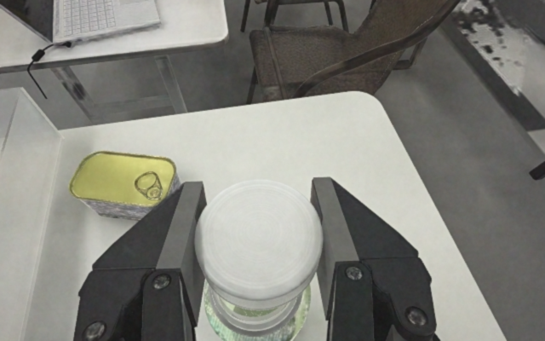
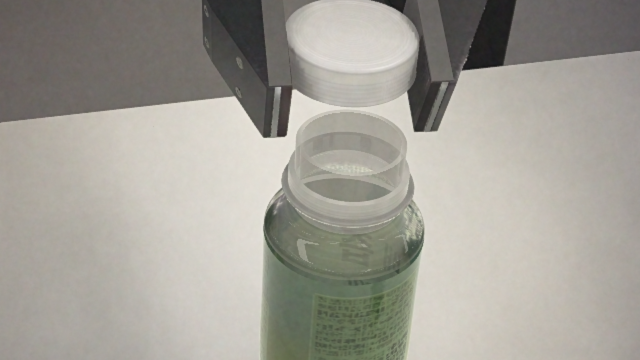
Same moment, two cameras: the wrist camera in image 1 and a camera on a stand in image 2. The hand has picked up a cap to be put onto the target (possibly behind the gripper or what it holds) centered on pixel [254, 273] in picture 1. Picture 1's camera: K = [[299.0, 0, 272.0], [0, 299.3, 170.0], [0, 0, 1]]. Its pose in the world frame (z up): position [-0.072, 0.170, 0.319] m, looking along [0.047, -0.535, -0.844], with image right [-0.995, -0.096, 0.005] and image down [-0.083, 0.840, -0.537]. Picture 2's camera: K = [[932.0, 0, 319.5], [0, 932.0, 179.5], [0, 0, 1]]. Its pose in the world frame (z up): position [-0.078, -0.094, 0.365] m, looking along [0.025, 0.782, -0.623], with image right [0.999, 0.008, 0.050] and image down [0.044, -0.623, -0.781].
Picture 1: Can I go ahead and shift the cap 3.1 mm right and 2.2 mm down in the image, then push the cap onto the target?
No. That move goes the wrong way. Swing the cap's rear end 3° down in the image, pivoting on its bottom. Shift the cap 3.1 mm left and 2.2 mm down in the image. Then push it straight on.
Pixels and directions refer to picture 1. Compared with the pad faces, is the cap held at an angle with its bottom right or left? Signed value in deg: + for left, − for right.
0
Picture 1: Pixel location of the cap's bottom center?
(260, 245)
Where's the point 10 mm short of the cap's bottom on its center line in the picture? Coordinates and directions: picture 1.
(259, 233)
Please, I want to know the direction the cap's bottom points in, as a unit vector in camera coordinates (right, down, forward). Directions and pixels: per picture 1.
[-0.01, 0.58, 0.81]
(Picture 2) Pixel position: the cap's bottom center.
(348, 66)
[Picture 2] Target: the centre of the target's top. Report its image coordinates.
(351, 141)
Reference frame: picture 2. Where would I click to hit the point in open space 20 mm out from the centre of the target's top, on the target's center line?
(356, 86)
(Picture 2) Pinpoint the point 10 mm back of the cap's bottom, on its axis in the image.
(351, 37)
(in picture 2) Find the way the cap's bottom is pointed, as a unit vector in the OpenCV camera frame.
[-0.05, 0.74, 0.67]
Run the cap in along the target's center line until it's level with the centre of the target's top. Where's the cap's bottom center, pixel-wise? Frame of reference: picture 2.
(342, 145)
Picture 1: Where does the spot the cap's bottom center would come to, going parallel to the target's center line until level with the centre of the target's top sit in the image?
(262, 268)
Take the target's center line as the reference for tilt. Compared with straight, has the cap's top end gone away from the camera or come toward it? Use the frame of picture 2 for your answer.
Toward
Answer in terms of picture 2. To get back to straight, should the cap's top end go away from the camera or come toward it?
Away
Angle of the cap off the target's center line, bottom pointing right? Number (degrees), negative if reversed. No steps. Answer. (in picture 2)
0
